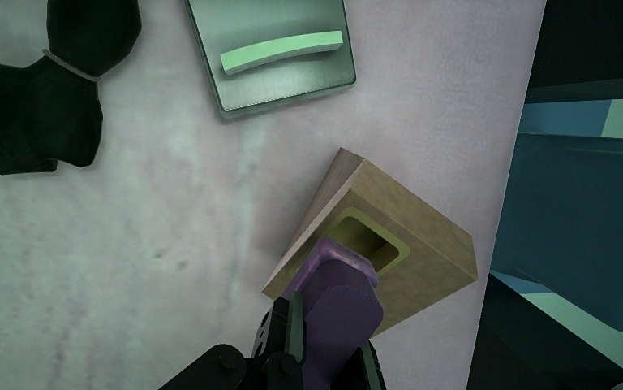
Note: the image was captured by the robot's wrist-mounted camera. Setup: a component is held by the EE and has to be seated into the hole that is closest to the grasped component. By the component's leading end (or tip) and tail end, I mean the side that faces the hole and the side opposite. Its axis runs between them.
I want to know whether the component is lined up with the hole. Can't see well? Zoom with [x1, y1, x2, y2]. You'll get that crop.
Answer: [240, 140, 480, 380]
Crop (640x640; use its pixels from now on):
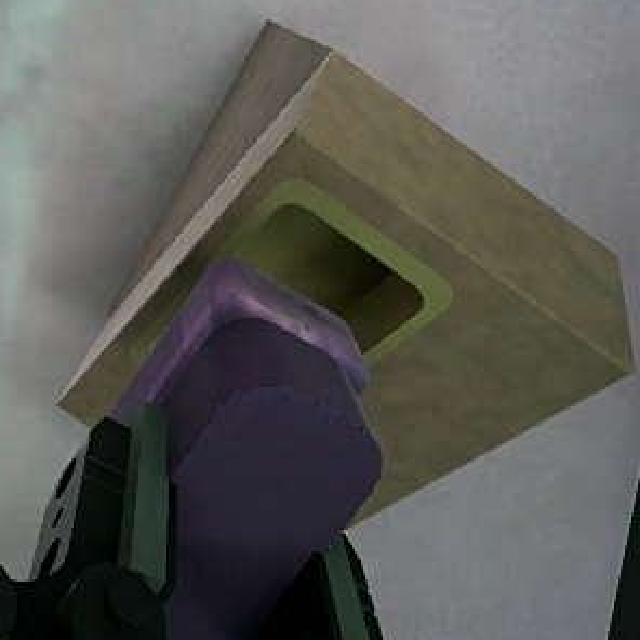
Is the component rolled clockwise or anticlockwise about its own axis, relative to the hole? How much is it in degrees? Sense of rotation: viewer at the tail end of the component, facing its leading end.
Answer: 1 deg anticlockwise
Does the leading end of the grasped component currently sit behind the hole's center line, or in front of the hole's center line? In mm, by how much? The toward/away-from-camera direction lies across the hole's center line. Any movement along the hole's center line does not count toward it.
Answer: 2.4 mm behind
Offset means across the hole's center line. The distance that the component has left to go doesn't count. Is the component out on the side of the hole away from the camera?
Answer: Yes
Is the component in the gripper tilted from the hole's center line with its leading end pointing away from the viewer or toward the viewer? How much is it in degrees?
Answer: 24 deg away
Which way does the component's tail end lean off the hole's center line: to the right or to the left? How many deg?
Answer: 17 deg right
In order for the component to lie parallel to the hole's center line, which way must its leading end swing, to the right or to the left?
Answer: right
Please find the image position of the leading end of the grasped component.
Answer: (202, 409)
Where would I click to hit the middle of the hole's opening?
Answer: (271, 329)
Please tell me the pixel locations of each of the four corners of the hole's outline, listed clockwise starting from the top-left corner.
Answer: (288, 194), (434, 300), (258, 435), (141, 352)
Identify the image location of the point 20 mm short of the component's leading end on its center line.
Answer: (210, 474)
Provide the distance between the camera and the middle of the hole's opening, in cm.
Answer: 17.9 cm
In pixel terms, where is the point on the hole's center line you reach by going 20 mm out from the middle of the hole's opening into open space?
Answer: (246, 397)
